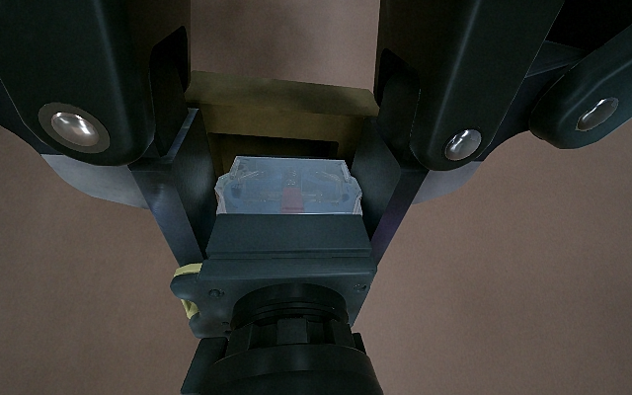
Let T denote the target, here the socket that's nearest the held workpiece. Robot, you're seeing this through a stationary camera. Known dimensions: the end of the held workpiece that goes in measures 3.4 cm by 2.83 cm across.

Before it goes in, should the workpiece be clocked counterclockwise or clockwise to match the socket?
clockwise

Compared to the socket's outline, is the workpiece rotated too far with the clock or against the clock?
against

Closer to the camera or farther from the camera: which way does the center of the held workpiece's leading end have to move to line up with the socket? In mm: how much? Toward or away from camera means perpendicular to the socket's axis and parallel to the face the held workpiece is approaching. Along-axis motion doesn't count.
closer, 2.3 mm

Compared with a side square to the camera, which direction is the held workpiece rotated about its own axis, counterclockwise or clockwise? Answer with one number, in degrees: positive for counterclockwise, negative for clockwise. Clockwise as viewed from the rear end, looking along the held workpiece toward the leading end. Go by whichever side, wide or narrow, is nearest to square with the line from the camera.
-1

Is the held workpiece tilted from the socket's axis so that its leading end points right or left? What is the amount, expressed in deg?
0 degrees

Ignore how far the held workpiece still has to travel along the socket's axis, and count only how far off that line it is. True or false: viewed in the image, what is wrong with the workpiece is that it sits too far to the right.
True

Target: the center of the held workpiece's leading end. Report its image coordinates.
(290,189)

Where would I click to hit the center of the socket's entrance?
(274,182)

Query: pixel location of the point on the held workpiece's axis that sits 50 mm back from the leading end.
(291,362)

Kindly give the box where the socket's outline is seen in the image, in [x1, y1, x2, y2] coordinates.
[205, 132, 339, 218]

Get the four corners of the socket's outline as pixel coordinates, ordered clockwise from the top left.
(205,132), (339,141), (323,218), (221,215)

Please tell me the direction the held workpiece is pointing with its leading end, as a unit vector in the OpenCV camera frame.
[-0.08, -0.64, 0.76]

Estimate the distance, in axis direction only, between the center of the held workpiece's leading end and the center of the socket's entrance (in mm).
0.8 mm

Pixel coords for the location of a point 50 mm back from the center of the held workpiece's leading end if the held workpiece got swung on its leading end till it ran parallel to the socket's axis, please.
(293,361)

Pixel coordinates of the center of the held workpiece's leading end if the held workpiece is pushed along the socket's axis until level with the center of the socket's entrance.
(290,188)
